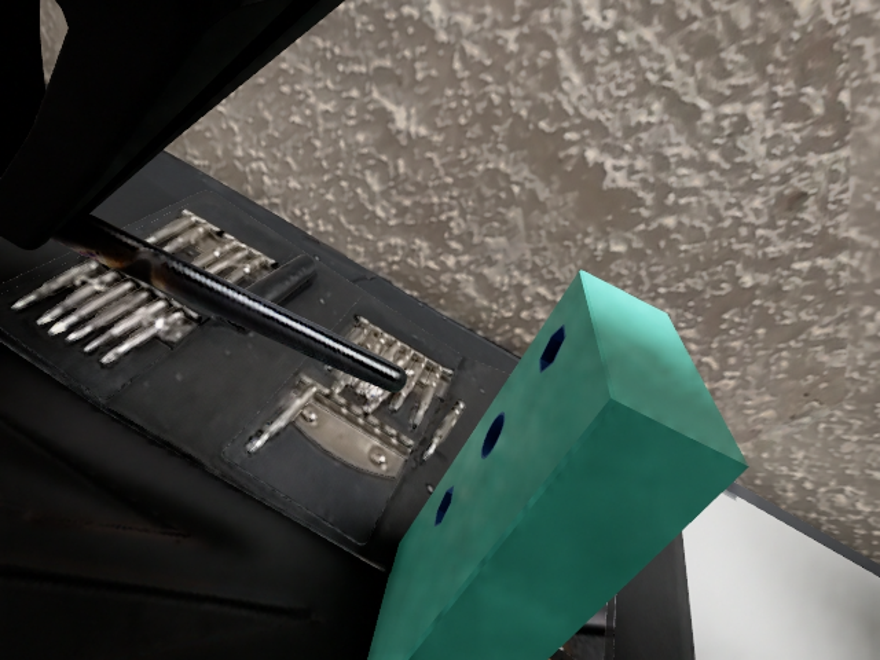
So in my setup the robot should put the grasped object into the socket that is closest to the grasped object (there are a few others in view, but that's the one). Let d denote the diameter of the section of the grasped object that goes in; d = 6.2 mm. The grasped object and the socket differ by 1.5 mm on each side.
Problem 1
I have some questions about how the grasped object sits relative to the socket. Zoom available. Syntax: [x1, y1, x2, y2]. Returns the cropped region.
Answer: [280, 240, 620, 580]
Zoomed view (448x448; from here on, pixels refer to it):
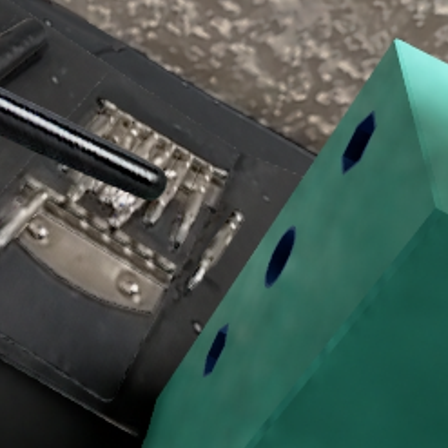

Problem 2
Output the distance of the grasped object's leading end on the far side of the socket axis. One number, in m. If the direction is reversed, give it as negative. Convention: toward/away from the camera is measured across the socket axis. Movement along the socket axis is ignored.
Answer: -0.002

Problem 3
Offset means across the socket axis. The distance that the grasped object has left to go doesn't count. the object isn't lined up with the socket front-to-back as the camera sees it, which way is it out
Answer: forward, toward the camera
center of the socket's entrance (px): (280, 256)
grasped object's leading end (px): (165, 189)
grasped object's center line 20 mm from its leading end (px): (42, 131)
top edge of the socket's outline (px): (292, 228)
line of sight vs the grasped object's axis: 87°
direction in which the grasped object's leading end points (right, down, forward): [0.90, 0.43, 0.07]
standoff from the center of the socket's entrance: 0.020 m
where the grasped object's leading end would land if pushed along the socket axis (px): (287, 247)
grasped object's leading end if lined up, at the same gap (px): (160, 199)
